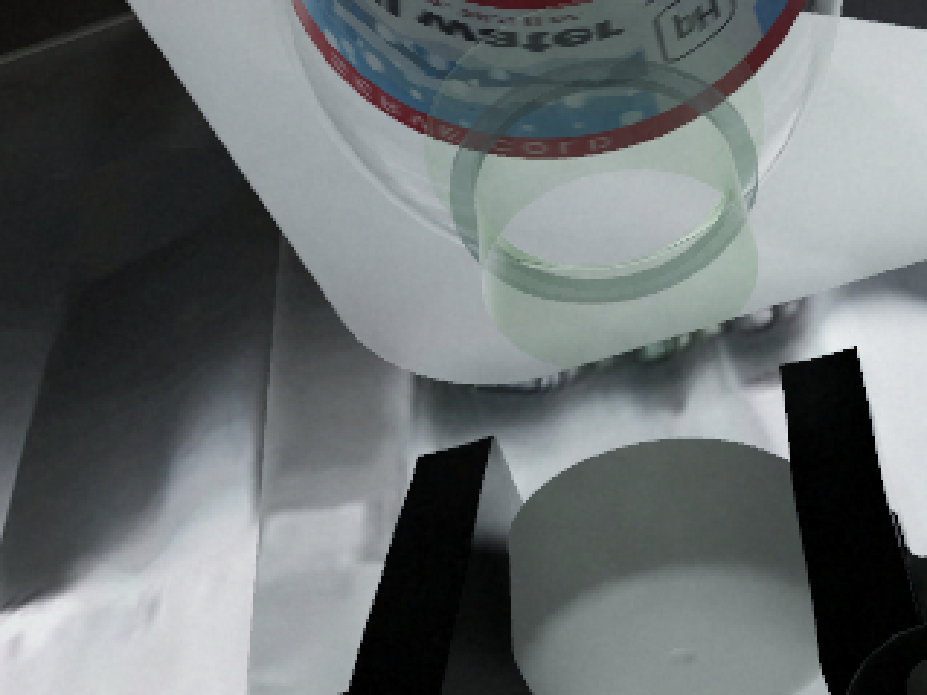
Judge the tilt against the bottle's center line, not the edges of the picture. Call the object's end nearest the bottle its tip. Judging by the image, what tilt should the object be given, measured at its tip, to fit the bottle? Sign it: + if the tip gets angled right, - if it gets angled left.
-3°
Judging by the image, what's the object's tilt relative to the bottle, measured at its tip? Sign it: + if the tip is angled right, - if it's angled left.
3°
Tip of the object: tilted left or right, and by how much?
Right by 3°
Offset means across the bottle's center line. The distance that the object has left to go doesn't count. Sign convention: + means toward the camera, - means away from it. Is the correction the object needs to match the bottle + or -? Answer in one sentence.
The correction is +.
